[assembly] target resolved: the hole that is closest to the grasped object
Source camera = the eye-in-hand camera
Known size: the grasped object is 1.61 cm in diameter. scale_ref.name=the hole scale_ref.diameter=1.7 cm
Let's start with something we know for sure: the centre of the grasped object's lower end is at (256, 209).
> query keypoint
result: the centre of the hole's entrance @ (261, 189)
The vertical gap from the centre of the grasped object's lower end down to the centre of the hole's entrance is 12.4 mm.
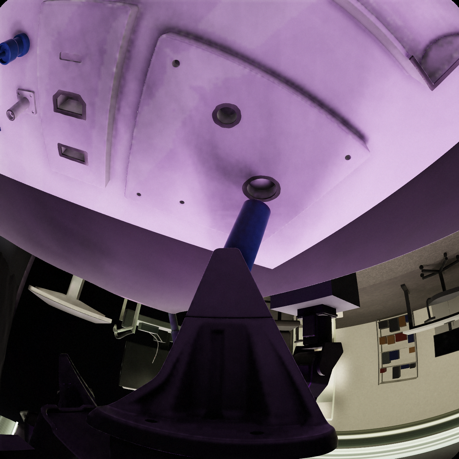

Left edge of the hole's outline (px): (246, 189)
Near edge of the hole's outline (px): (262, 178)
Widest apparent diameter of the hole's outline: 30 px
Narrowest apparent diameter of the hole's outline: 21 px
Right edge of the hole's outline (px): (276, 190)
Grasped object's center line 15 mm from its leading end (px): (248, 230)
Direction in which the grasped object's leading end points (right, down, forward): [0.35, -0.78, 0.52]
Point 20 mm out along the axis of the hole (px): (261, 217)
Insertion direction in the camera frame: [0.10, -0.83, 0.55]
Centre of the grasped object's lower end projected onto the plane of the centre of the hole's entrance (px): (257, 192)
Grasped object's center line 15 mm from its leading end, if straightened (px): (255, 232)
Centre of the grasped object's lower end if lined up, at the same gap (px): (261, 206)
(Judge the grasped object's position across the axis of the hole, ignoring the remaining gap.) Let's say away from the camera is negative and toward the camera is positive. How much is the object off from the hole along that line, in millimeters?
-3 mm
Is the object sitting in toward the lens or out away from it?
out
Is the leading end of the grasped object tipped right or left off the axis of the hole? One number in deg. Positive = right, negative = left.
15
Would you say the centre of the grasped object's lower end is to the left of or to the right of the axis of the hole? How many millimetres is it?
Left, 3 mm
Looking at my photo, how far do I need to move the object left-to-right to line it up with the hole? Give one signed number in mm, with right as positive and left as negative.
+3 mm
